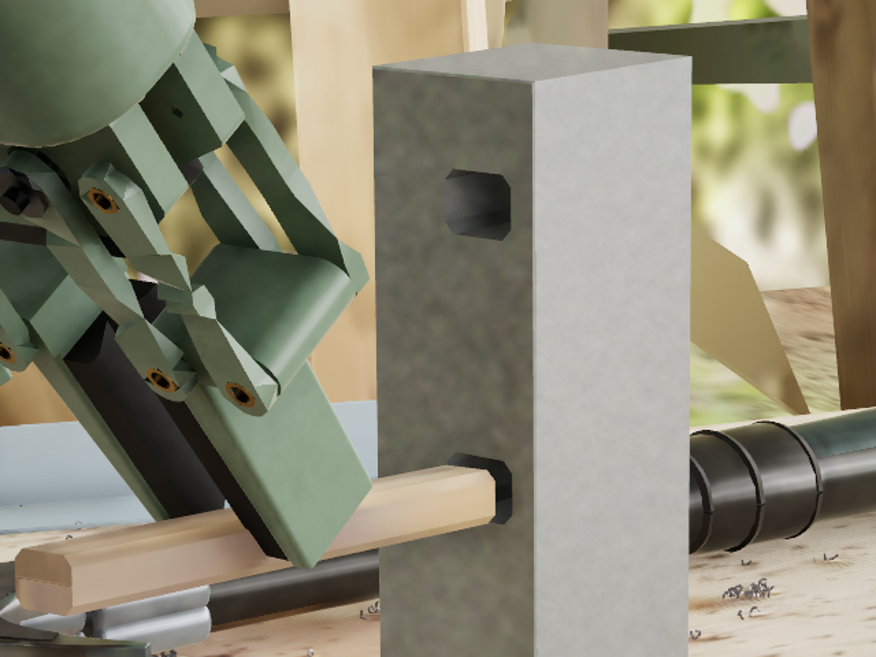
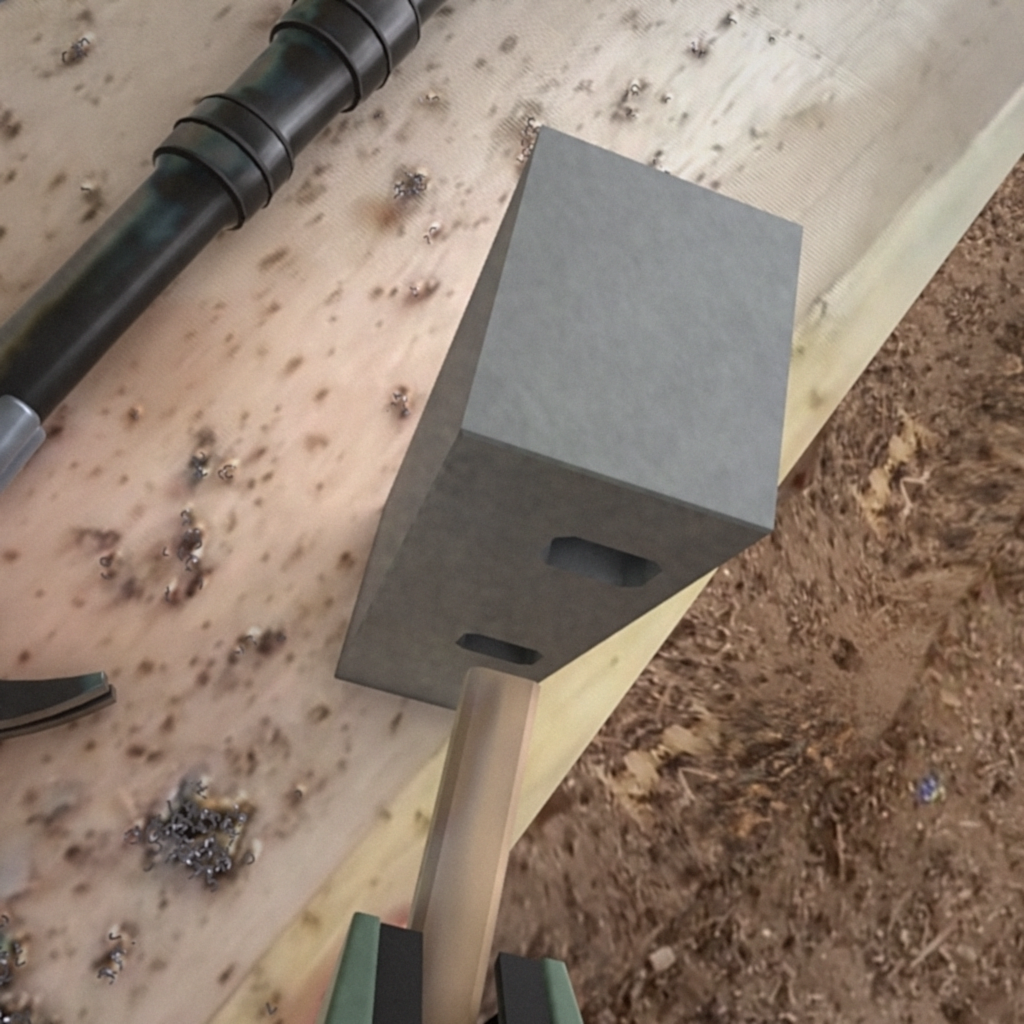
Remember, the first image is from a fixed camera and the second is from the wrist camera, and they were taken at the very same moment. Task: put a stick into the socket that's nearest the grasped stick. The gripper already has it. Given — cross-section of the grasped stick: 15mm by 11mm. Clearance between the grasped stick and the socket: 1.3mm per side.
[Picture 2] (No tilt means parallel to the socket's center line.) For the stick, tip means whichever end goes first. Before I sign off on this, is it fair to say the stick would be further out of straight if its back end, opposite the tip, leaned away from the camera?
No
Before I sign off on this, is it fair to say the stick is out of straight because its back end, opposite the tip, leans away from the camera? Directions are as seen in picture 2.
No
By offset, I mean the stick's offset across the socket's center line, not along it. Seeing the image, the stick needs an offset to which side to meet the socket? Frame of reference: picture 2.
The left
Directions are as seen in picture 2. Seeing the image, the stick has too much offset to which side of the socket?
The right
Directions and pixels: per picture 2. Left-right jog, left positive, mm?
2 mm
